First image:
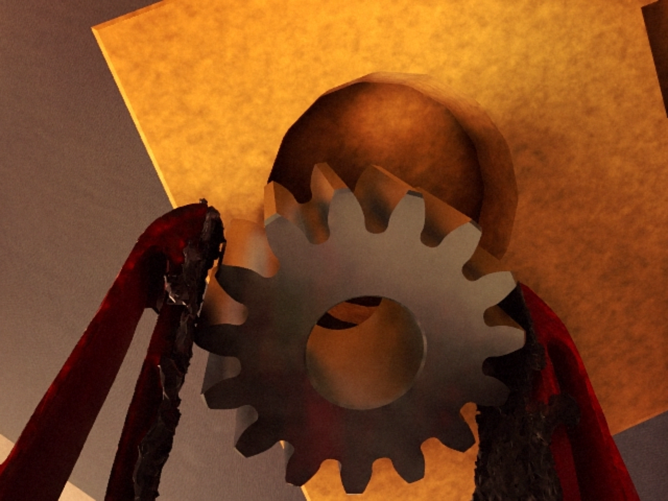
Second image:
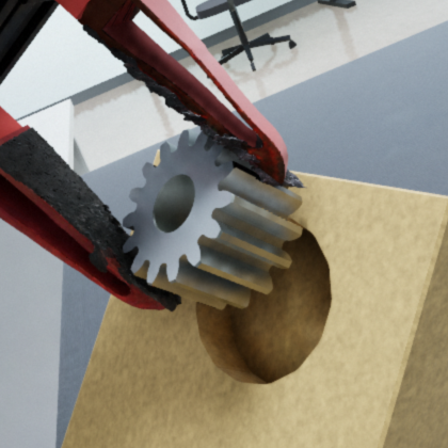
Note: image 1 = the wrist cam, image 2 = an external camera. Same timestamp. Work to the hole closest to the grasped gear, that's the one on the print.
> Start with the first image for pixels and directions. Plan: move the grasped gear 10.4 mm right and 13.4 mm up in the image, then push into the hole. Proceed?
No. Swing the grasped gear's rear end 6° up in the image, pivoting on its leading end. Then make that move, and push it straight in.
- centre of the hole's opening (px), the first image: (395, 205)
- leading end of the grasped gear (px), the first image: (339, 287)
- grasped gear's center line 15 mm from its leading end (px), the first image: (353, 322)
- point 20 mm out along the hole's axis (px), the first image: (432, 219)
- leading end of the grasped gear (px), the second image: (241, 233)
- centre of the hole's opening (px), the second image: (257, 296)
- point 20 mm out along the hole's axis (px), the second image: (206, 281)
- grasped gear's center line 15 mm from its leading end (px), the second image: (202, 216)
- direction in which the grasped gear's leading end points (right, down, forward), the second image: [0.77, 0.35, 0.54]
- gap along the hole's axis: 3.7 mm
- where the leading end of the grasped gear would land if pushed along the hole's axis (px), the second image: (250, 237)
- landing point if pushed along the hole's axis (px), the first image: (336, 282)
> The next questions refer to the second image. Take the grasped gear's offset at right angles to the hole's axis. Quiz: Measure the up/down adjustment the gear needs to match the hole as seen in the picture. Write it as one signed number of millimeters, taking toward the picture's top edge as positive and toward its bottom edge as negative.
-14.6 mm
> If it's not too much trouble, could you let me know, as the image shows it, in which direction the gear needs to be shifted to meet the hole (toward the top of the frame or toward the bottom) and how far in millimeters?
Toward the bottom of the frame, 14.6 mm
